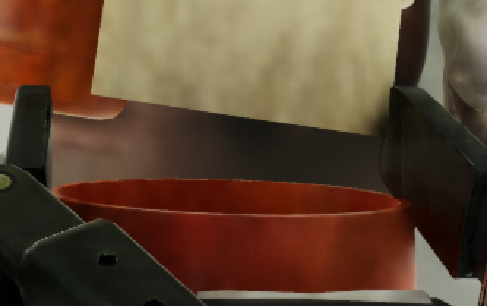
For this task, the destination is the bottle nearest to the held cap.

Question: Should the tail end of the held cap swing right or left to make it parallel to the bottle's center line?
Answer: Left
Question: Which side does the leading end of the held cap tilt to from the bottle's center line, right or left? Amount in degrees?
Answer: 7° left
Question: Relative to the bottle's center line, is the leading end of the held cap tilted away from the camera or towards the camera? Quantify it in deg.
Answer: 0°
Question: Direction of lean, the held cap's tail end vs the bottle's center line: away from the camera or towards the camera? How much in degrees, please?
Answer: 0°
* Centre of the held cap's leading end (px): [223, 192]
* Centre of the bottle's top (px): [235, 115]
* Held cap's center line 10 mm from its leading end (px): [224, 241]
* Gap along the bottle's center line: 16.2 mm
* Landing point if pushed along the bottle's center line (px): [233, 115]
